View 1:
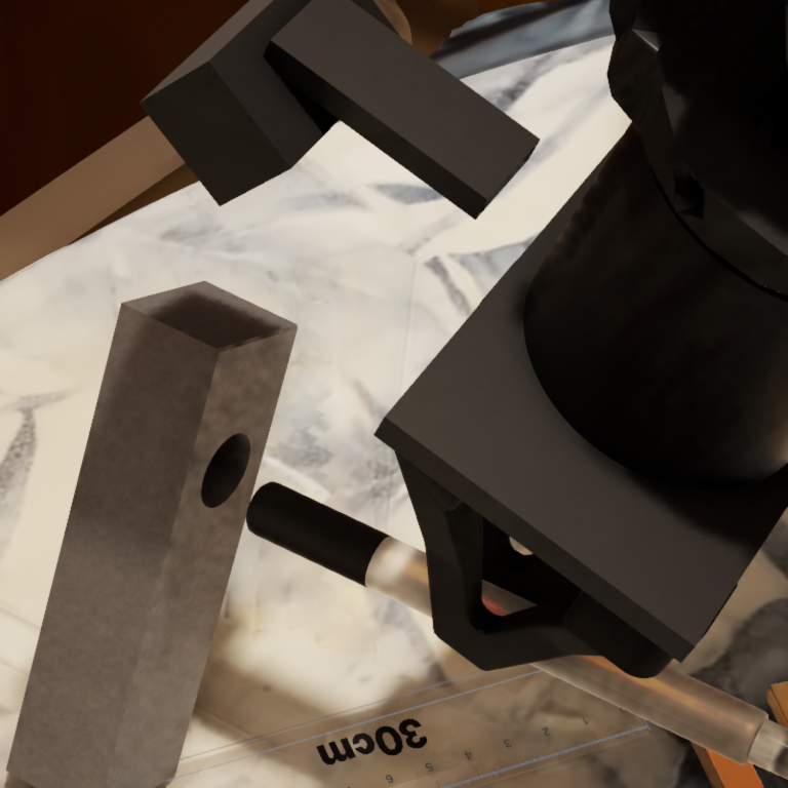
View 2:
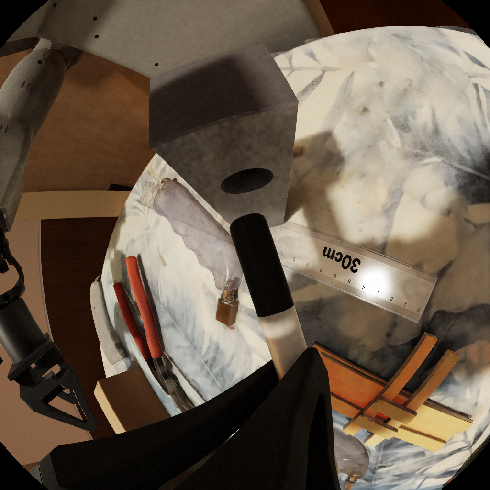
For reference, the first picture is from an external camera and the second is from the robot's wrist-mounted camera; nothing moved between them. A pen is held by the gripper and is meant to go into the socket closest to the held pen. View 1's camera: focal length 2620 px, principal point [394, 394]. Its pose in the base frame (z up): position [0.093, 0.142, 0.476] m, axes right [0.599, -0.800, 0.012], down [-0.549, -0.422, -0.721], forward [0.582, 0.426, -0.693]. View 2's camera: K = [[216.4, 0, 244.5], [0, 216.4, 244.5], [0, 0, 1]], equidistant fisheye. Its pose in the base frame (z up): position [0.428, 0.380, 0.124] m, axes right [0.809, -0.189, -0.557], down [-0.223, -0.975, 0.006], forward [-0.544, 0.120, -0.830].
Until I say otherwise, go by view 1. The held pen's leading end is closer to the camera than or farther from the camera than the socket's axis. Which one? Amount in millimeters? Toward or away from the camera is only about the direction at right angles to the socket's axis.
closer, 2.2 mm
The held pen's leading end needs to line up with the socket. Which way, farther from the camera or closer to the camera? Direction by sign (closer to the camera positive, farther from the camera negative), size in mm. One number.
-2.2
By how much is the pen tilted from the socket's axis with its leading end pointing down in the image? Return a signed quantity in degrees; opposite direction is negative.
1.7
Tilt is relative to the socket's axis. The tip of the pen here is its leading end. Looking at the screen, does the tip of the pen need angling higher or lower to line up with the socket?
Higher
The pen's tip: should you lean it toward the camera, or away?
away
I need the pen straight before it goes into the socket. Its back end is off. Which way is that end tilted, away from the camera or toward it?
Away from the camera.
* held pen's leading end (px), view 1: [257, 504]
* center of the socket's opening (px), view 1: [226, 470]
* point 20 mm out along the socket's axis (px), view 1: [300, 508]
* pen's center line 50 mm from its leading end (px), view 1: [459, 599]
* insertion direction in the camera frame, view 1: [-0.83, -0.40, 0.40]
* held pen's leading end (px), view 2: [245, 219]
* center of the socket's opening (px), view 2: [247, 182]
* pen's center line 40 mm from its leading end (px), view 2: [284, 337]
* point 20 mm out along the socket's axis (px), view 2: [262, 240]
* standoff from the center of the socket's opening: 11.5 mm
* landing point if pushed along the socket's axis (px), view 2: [238, 187]
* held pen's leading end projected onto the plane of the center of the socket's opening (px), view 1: [214, 482]
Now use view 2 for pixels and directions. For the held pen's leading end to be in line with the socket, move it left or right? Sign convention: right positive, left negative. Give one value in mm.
3.4
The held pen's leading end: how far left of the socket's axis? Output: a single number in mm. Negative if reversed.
3.4
